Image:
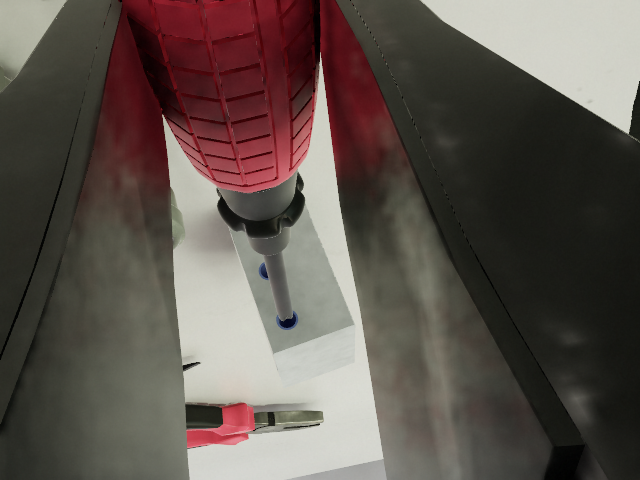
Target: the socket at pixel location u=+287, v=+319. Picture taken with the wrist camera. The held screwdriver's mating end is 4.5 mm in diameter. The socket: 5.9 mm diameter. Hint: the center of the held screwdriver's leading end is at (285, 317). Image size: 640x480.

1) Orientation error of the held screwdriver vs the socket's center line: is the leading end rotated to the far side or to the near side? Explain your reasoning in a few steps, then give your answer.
If it were straight, the held screwdriver would be seen about 21° from end-on
It's seen about 15° from end-on
Its back end leans 21 - 15 = 6° to the near side, so its leading end points to the far side
=> Far side
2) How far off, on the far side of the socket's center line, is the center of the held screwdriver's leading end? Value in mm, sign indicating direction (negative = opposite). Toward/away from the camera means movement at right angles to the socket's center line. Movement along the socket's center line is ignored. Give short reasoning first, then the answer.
Leading end at (285, 317), socket at (287, 319)
Gap along the axis ≈ 27.7 mm
Pushed straight in, it lands at (292, 346)
Its miss has a component of 27.8 px to the near side
Scale that way ≈ 2.89 px/mm
Offset = 27.8 / 2.89 = 9.6 mm
=> -9.6
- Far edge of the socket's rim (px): (285, 311)
